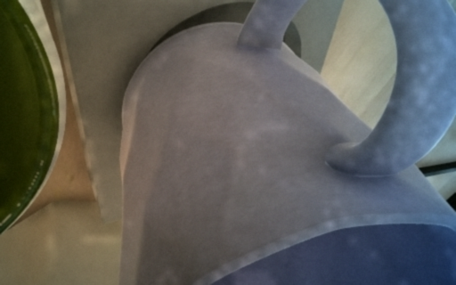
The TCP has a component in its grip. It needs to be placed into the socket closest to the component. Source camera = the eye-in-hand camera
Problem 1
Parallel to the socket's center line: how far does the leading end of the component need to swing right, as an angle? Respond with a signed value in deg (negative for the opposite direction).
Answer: -4
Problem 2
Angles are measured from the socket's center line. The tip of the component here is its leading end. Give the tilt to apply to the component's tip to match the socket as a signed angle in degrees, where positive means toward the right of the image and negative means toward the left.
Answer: -4°
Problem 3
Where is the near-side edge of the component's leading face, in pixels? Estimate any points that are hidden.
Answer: (174, 33)
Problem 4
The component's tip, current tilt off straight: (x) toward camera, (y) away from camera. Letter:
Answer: y
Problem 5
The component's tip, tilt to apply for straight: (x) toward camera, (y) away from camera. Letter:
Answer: x
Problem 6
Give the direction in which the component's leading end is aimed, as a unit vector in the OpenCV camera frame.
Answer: [-0.25, -0.60, 0.76]
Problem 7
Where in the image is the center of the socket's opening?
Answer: (220, 82)
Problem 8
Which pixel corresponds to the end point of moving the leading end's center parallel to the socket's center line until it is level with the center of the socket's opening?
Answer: (205, 89)
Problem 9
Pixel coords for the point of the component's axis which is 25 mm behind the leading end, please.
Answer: (231, 145)
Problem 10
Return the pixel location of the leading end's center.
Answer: (215, 105)
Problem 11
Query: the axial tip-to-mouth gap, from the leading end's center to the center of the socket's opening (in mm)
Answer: 10 mm
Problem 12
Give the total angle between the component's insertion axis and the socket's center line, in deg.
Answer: 16°
